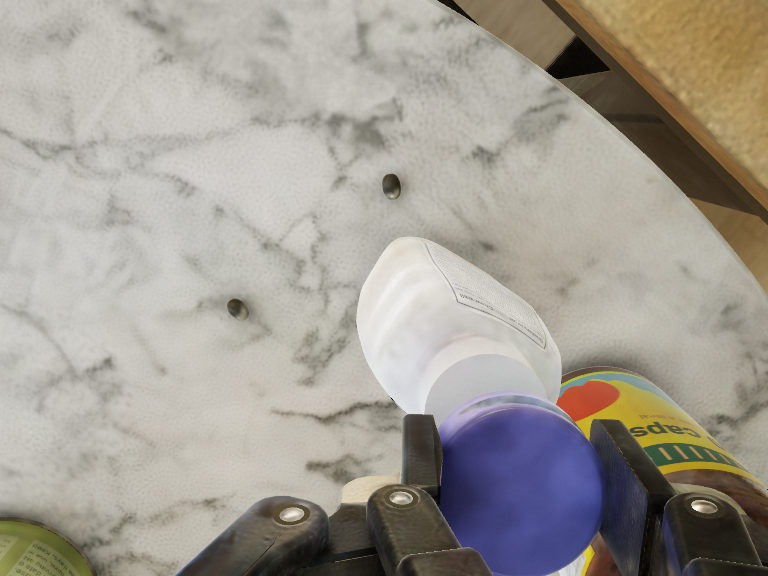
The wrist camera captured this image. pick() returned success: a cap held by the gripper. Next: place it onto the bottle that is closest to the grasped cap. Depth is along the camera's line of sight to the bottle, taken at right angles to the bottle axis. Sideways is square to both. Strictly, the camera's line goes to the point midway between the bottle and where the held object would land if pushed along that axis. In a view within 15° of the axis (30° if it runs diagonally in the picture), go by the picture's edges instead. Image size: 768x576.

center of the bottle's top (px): (486, 413)
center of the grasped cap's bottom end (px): (508, 472)
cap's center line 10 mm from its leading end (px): (515, 489)
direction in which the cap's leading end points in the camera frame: [0.01, -0.12, 0.99]
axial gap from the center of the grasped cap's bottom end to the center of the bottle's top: 31.1 mm
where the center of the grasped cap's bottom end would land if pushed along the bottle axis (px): (485, 417)
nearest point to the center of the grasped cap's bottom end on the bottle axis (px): (509, 468)
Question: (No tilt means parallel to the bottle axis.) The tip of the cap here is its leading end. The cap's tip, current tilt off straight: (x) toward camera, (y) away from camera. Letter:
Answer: y
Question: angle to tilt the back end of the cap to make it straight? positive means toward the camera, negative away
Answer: -7°
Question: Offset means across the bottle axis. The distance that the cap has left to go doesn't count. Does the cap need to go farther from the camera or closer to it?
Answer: Closer to the camera, by 0.8 mm.
